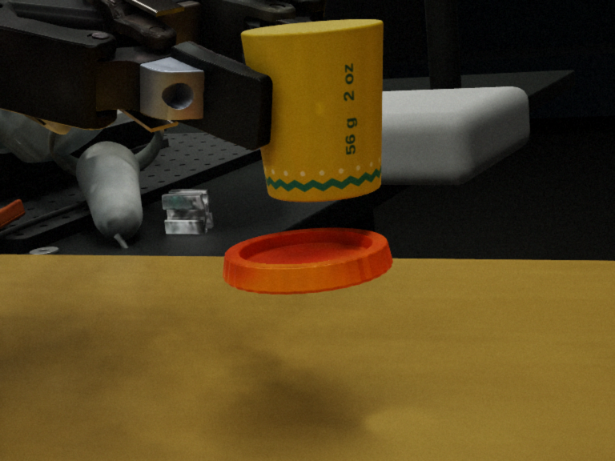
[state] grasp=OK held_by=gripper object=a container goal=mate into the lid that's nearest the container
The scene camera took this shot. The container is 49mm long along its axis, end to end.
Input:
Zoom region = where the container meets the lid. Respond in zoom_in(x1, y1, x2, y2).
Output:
zoom_in(130, 0, 500, 370)
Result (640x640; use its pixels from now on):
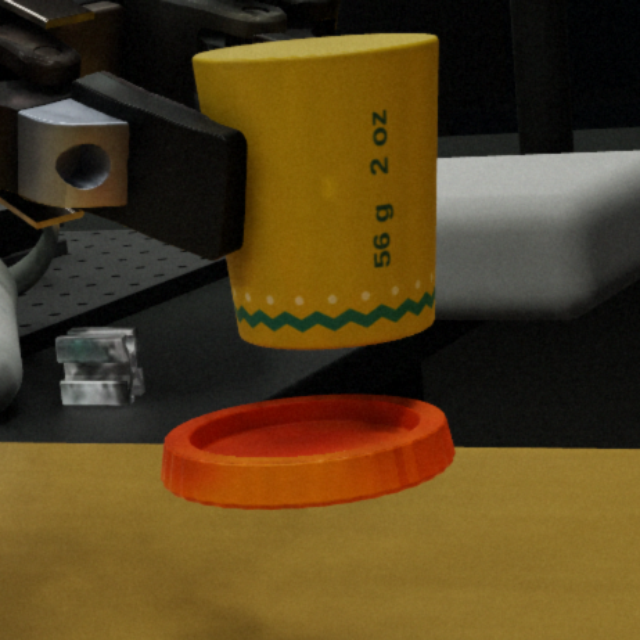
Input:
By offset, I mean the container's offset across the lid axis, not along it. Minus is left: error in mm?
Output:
7 mm
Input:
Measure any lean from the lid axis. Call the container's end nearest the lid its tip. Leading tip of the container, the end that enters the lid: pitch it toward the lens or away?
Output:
Toward the lens
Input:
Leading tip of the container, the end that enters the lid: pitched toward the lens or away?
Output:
Away
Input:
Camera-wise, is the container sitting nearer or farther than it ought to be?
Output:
farther
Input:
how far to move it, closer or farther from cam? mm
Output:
closer, 15 mm
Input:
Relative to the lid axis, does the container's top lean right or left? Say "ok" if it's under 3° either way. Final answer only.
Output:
ok
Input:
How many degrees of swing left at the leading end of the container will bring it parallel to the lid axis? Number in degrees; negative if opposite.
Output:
-0.3
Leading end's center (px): [337, 327]
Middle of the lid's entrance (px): [304, 426]
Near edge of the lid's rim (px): [305, 455]
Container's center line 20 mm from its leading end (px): [328, 214]
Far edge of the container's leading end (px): [334, 307]
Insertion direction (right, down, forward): [0.09, 0.97, 0.22]
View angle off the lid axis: 76.5°
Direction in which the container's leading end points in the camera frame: [0.08, 0.97, 0.25]
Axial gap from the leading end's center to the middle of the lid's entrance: 14 mm
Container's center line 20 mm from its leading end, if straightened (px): [327, 214]
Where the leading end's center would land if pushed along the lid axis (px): [343, 403]
